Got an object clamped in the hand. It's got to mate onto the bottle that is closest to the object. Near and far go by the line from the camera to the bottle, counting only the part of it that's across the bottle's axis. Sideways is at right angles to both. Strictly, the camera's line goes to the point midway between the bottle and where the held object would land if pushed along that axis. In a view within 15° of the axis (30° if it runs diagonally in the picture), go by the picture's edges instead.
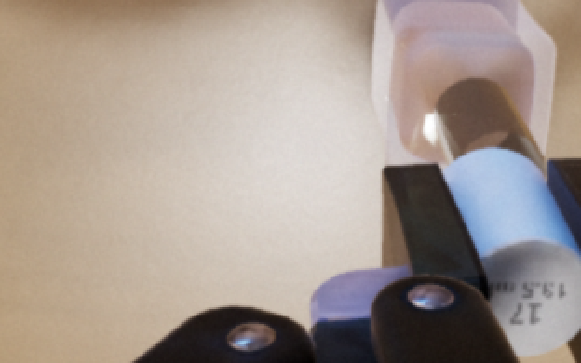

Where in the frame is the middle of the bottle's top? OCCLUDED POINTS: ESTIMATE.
[500, 174]
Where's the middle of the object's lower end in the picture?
[489, 203]
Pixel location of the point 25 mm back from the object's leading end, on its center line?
[523, 289]
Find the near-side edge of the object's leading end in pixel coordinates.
[467, 152]
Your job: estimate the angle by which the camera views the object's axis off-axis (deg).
26 degrees
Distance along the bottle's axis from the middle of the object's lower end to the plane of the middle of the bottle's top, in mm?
1 mm
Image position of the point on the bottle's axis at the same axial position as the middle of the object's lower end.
[502, 178]
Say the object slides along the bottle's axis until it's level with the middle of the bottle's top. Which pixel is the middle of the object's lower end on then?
[488, 200]
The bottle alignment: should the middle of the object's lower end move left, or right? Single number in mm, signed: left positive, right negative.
-3
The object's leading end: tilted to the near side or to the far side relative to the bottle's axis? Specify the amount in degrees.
near side, 1 degree
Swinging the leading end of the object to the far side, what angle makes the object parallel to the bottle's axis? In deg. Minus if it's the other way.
1
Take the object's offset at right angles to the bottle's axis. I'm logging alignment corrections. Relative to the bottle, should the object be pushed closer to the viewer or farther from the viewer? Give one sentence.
It should be pushed closer to the viewer.
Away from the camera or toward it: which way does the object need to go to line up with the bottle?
toward
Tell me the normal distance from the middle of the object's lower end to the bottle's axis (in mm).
4 mm
